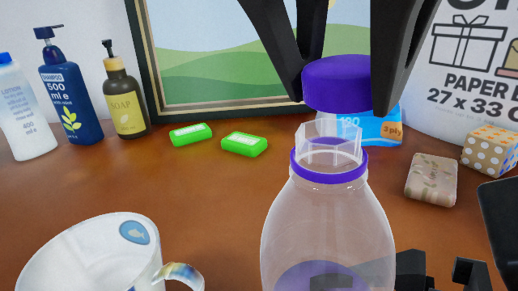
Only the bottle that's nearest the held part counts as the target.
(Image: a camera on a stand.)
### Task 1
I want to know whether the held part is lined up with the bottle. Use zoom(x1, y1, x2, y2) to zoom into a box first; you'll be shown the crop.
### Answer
zoom(240, 30, 410, 200)
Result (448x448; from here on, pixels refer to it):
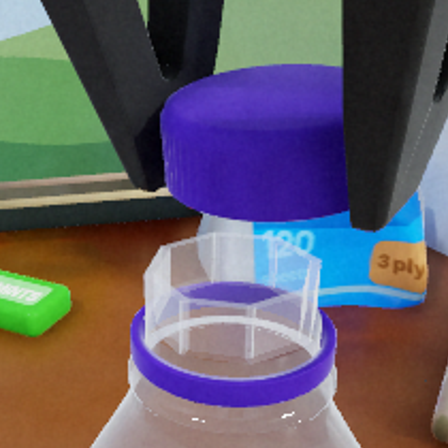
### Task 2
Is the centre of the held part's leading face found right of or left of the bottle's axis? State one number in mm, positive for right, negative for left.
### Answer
+4.9
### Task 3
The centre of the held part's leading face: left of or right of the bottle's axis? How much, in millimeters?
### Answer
right, 4.9 mm
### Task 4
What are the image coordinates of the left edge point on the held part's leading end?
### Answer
(166, 178)
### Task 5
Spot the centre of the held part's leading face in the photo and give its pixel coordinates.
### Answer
(273, 175)
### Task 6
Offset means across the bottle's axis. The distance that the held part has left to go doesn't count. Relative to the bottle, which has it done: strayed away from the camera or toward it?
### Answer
away
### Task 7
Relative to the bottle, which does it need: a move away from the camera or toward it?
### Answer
toward
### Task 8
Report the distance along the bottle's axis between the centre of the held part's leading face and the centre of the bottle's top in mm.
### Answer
11.1 mm
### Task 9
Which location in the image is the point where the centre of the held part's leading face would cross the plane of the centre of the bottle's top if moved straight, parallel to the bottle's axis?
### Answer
(269, 247)
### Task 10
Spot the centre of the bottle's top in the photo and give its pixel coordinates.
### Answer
(232, 266)
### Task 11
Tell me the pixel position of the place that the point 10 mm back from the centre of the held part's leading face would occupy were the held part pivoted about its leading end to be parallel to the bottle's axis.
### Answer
(278, 103)
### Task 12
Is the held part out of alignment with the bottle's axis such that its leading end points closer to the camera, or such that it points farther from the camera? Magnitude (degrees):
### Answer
farther, 4°
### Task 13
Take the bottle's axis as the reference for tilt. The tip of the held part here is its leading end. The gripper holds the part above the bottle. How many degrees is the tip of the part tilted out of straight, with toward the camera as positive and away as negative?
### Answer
-4°
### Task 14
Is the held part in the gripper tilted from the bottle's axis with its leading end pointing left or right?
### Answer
right
